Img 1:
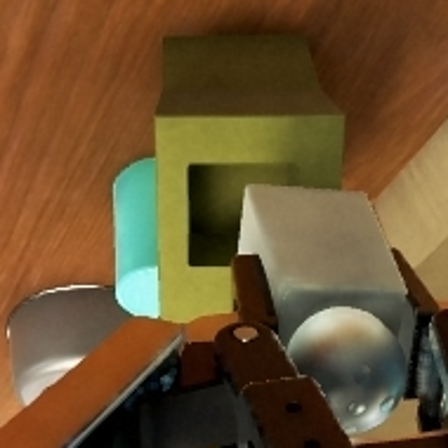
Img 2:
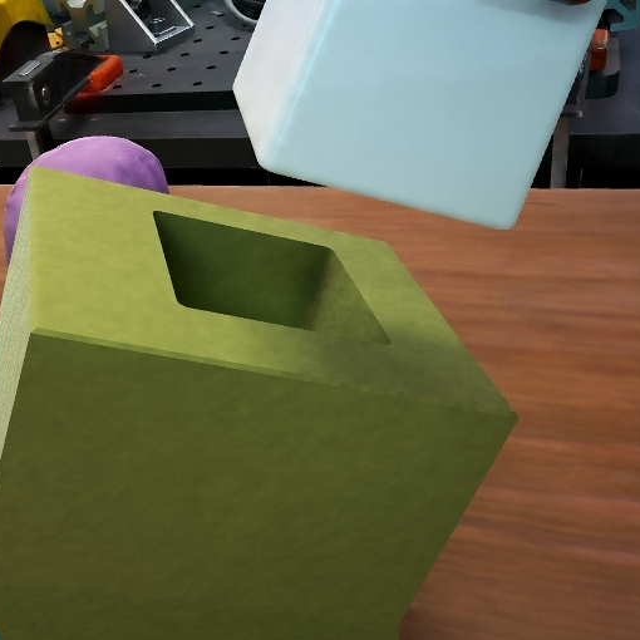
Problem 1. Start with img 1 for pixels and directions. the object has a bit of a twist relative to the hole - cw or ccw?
cw
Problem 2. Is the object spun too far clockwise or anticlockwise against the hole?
clockwise
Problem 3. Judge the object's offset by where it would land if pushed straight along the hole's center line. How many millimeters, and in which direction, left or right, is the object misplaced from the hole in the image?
14.7 mm, right
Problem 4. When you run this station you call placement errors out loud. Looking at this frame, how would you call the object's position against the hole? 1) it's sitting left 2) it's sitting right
2
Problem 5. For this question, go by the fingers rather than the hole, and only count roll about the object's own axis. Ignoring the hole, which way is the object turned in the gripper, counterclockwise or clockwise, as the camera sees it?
It's turned clockwise in the gripper.
